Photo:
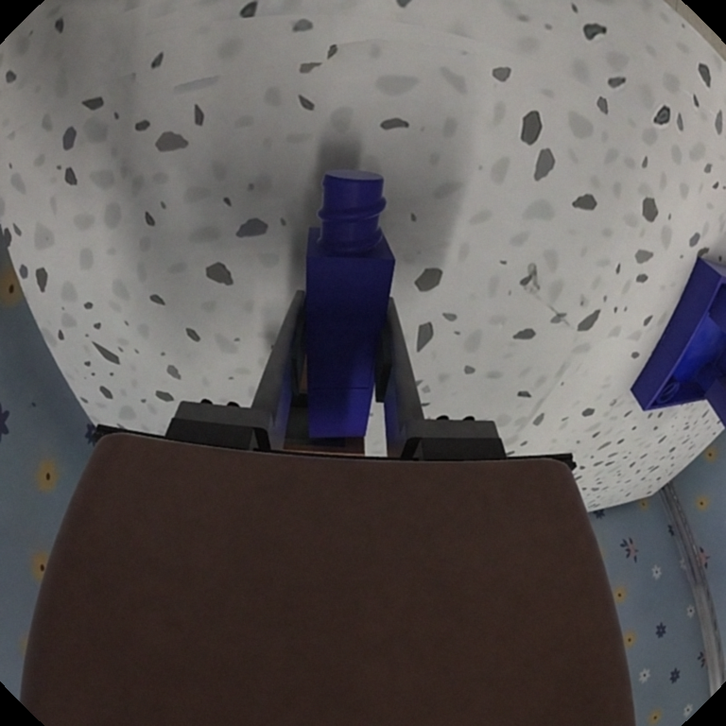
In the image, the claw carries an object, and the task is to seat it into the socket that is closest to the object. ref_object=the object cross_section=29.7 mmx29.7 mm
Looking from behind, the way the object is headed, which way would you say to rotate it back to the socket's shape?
Clockwise.

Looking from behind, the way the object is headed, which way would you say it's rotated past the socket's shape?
Counterclockwise.

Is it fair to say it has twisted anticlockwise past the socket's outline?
Yes

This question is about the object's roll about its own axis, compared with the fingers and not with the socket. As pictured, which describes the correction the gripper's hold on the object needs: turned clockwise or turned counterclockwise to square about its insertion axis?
It needs to be turned clockwise.

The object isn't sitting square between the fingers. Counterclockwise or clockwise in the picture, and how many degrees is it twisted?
Counterclockwise, 6°

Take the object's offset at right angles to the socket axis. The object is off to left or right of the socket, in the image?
Right

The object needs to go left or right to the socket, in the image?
Left
